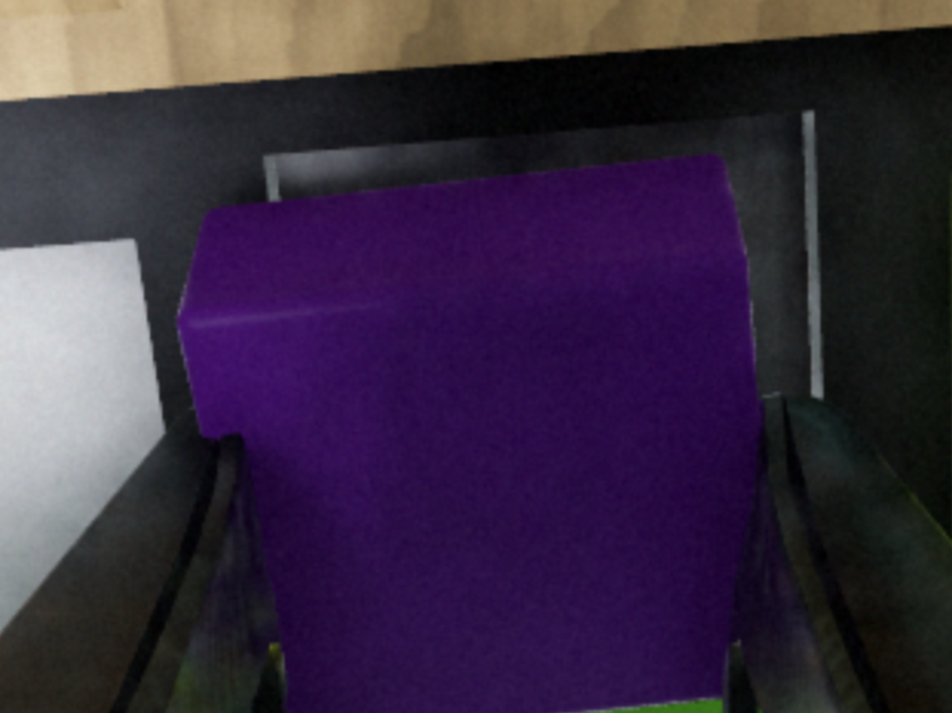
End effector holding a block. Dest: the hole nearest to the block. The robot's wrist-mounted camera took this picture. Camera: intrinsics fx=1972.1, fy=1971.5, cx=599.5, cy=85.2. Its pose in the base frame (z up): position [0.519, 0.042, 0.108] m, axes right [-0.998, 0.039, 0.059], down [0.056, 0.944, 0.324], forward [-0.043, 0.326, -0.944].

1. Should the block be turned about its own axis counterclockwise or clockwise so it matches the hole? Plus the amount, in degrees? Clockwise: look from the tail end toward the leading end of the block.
2° clockwise

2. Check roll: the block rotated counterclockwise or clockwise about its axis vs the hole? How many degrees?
2° counterclockwise

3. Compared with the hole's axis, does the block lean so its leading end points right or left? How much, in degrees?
1° right

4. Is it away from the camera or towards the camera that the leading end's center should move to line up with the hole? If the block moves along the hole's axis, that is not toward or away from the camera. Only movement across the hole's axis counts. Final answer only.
Away

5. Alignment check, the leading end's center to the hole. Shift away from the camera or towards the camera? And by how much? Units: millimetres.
0.6 mm away

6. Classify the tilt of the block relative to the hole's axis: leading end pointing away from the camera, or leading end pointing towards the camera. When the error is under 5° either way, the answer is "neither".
Towards

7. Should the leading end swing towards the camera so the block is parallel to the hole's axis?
No

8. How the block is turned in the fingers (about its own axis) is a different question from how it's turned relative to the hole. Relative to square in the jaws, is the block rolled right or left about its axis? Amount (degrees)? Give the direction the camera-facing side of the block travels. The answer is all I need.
6° left

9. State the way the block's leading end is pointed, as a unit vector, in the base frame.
[-0.01, -0.11, -0.99]

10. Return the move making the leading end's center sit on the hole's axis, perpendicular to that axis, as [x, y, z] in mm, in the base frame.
[-3.6, 0.6, 0.0]

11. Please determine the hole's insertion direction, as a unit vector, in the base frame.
[0.00, 0.00, -1.00]
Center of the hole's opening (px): (559, 379)
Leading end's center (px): (494, 392)
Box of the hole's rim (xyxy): [260, 108, 830, 630]
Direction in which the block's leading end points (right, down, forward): [-0.05, -0.43, 0.90]
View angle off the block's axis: 34°
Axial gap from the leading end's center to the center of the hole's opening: 2.2 mm
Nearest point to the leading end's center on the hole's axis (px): (560, 398)
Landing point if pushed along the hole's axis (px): (493, 373)
